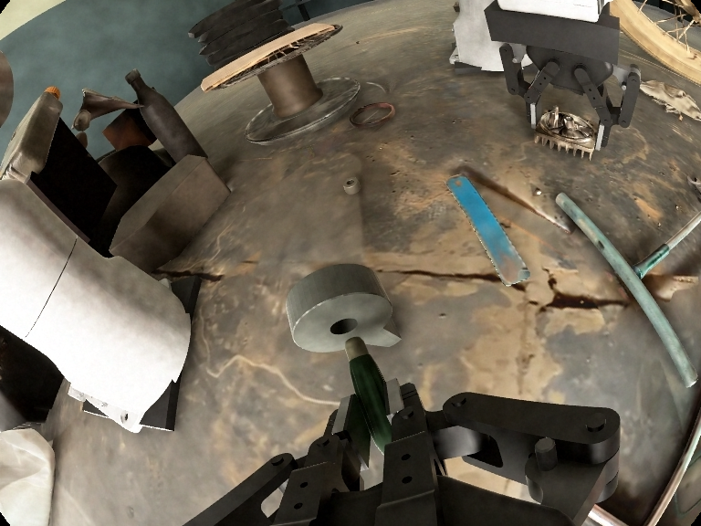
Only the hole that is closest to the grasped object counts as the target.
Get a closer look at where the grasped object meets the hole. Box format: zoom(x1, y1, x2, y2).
zoom(290, 300, 400, 410)
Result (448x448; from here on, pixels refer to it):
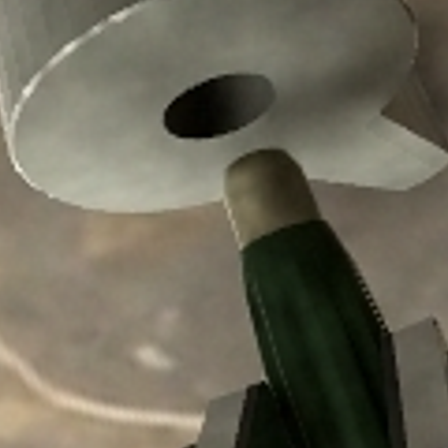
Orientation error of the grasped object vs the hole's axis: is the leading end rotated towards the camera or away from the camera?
Towards
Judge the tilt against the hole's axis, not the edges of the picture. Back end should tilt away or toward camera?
toward
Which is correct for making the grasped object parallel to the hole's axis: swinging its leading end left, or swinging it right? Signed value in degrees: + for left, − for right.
0
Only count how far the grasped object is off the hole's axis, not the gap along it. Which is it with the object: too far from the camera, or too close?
Too far from the camera, 2.0 mm.
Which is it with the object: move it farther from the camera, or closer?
Move it closer to the camera, 2.0 mm.
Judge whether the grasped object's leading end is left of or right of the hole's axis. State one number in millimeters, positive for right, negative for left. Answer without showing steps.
+2.0
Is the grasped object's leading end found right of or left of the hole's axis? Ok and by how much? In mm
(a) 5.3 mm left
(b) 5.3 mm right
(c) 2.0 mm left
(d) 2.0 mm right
d
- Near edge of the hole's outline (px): (209, 79)
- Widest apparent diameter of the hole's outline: 118 px
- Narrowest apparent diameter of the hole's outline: 58 px
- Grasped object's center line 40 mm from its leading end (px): (359, 437)
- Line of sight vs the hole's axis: 61°
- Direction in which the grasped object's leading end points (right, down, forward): [-0.32, -0.77, 0.55]
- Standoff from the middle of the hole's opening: 7.6 mm
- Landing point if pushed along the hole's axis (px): (236, 109)
